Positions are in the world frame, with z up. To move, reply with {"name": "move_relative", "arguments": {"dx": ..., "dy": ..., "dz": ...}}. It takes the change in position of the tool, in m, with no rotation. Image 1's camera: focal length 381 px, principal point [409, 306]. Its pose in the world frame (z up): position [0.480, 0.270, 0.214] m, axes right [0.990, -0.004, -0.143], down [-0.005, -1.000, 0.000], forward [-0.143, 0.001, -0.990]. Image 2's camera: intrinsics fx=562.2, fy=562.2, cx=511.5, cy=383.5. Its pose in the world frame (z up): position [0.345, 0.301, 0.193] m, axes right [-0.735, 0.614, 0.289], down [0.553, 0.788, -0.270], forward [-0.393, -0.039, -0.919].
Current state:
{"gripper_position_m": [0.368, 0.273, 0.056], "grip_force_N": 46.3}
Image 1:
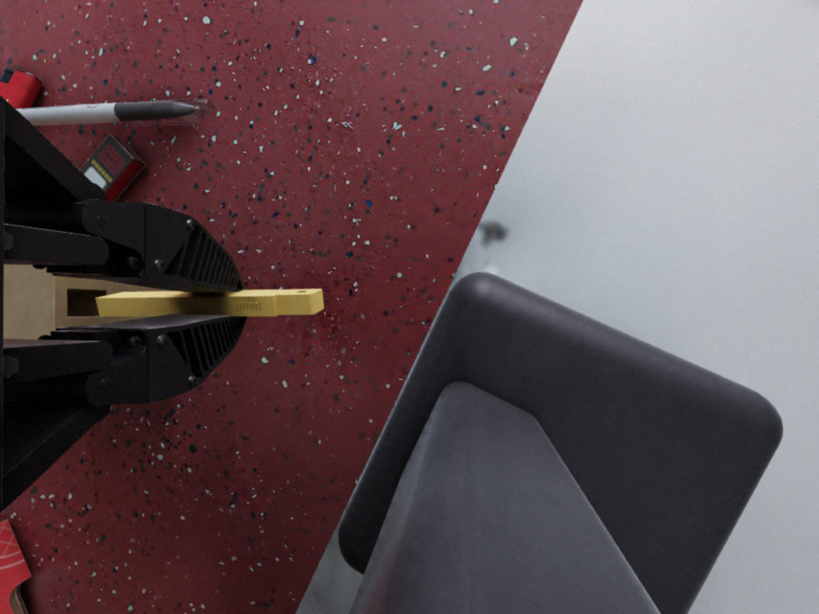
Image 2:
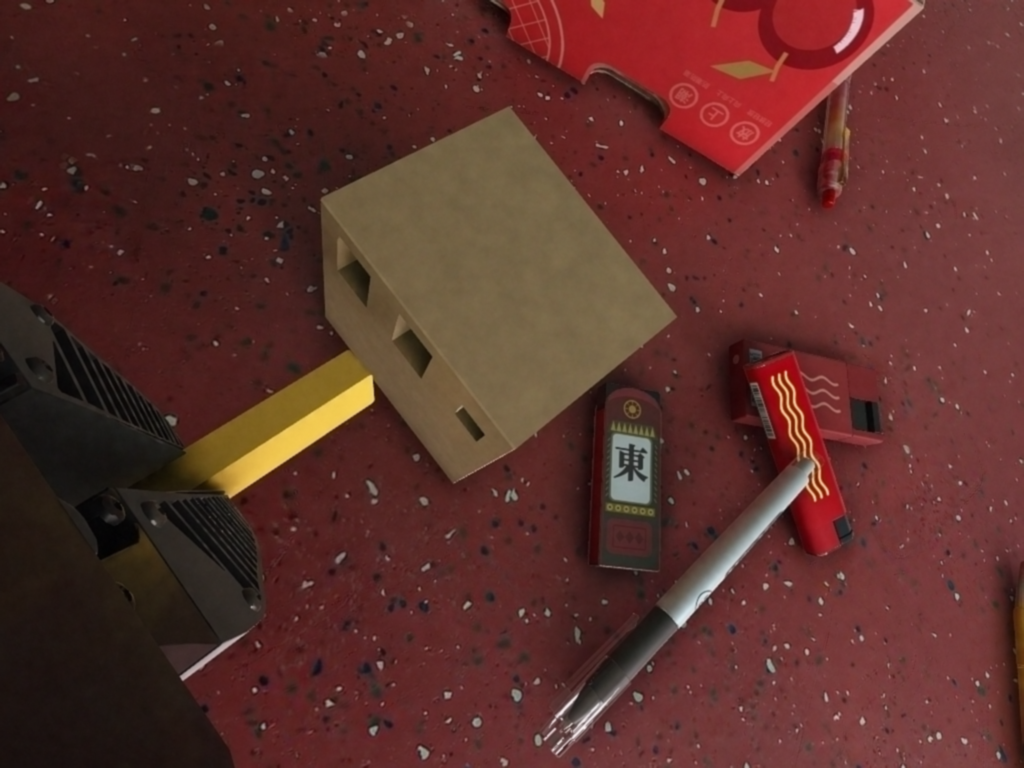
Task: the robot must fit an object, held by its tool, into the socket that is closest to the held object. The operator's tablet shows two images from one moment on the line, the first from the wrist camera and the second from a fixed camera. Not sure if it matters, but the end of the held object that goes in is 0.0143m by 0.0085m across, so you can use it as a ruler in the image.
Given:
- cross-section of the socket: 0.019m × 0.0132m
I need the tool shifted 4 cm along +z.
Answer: {"name": "move_relative", "arguments": {"dx": 0.000, "dy": 0.000, "dz": 0.040}}
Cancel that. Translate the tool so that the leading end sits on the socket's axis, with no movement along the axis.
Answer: {"name": "move_relative", "arguments": {"dx": 0.000, "dy": 0.000, "dz": -0.002}}
